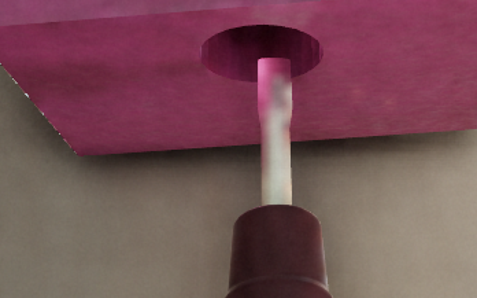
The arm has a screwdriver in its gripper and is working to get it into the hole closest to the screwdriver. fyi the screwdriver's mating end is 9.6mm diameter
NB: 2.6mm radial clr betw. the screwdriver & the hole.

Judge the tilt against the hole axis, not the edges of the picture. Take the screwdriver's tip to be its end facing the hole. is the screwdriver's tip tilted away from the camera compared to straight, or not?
yes
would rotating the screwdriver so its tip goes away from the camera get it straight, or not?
no
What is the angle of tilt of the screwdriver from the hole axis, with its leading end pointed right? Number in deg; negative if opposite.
0
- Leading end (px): (274, 59)
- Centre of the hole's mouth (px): (261, 55)
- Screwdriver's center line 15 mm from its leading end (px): (276, 166)
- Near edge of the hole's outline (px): (260, 24)
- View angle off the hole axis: 63°
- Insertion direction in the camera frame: [-0.03, -0.87, 0.49]
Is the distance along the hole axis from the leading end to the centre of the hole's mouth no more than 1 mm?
Yes
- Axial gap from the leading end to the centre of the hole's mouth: 1 mm
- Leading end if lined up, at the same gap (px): (261, 59)
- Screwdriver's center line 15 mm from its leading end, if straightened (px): (276, 180)
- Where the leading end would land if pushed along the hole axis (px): (274, 55)
